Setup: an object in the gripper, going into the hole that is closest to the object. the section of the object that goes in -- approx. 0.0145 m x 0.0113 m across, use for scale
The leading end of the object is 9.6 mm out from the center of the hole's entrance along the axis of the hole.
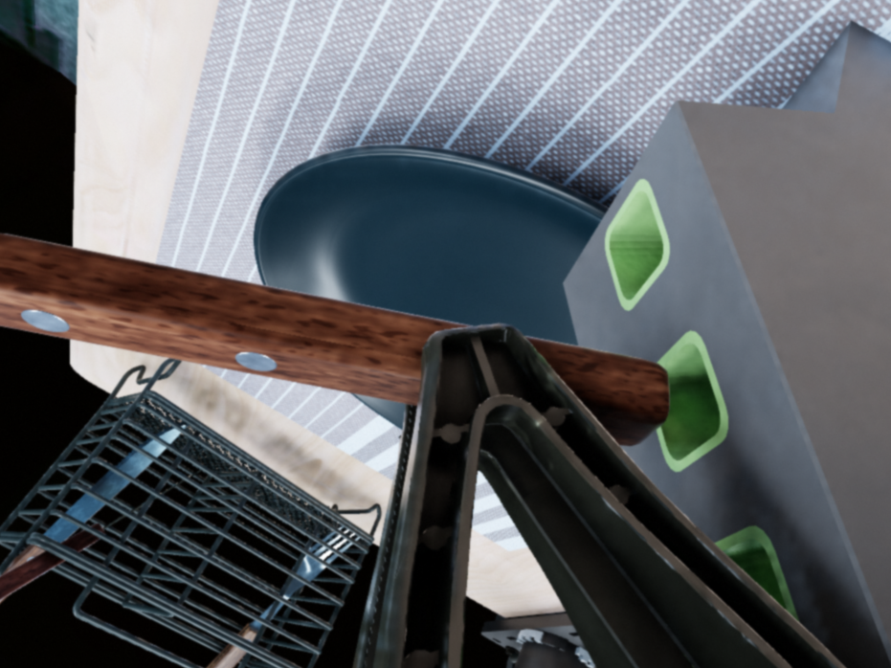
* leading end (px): (655, 407)
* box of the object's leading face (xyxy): [638, 368, 673, 446]
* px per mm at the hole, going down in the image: 5.6
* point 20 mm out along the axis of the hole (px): (582, 412)
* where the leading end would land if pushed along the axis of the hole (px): (703, 402)
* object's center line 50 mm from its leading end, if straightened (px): (345, 438)
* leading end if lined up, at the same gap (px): (636, 407)

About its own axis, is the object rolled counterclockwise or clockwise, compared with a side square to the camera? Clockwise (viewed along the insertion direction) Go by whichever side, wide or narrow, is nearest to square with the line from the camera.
counterclockwise

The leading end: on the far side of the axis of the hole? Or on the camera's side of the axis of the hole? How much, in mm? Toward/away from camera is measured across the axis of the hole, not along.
camera's side, 6.8 mm

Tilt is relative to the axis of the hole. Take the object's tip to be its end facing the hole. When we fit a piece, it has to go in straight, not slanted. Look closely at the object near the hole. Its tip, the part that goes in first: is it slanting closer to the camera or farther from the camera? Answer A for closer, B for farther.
A

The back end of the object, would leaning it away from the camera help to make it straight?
No

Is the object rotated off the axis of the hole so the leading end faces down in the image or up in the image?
down

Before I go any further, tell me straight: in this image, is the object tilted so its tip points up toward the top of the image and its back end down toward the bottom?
No
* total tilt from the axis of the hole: 16.1°
